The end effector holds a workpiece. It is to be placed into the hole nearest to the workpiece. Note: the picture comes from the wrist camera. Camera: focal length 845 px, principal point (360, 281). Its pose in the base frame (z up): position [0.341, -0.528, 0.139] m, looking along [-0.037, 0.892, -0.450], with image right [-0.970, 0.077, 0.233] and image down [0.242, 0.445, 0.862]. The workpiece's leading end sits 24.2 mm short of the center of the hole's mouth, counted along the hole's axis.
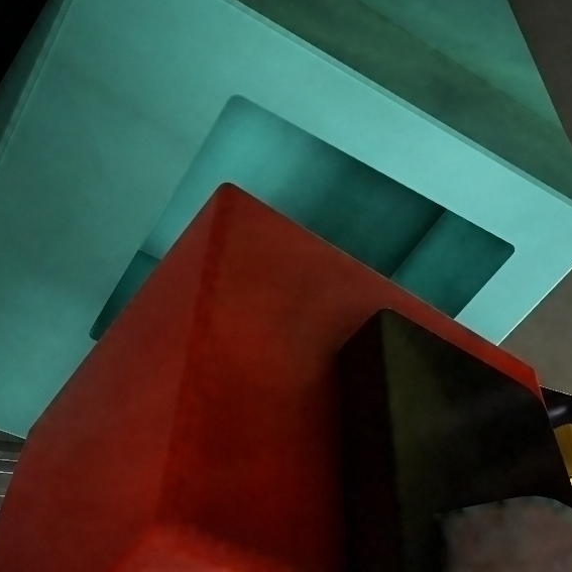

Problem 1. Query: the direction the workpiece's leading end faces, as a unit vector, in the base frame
[-0.14, 0.44, -0.89]
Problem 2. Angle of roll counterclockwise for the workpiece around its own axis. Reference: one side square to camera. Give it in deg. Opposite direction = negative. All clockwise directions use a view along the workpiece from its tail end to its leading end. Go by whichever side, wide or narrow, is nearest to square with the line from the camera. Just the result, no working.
-33
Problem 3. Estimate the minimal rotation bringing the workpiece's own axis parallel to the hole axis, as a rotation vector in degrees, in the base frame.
[-1, -1, 0]
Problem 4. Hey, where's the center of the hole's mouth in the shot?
(297, 293)
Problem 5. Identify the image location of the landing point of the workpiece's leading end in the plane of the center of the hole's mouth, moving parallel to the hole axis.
(282, 282)
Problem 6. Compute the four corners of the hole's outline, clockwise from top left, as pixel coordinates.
(233, 90), (518, 248), (343, 440), (86, 336)
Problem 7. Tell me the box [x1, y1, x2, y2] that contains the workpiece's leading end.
[27, 173, 538, 553]
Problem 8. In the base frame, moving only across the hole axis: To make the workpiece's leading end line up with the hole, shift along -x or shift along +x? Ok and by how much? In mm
-x, 1.7 mm
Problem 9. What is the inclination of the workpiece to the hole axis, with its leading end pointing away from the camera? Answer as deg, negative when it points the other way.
0
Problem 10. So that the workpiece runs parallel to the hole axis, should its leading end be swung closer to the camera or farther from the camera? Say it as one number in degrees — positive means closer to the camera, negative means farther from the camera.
0
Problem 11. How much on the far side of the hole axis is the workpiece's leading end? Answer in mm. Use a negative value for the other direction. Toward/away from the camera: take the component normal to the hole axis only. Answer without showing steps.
-2.0
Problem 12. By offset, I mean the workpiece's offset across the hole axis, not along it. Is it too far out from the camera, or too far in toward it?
Too far in toward the camera, 2.0 mm.
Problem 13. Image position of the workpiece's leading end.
(279, 398)
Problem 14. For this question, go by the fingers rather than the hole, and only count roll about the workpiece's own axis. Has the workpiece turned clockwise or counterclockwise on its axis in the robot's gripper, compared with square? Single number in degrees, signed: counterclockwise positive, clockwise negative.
0
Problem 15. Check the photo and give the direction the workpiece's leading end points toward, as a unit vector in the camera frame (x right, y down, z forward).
[-0.04, -0.60, 0.80]
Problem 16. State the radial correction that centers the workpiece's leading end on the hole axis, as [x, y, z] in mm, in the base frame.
[-1.7, 2.1, 1.3]
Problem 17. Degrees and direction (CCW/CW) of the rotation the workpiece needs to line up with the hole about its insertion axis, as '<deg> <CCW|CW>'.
5 CCW
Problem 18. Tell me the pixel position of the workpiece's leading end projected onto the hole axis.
(296, 409)
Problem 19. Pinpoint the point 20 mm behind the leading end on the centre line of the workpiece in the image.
(272, 529)
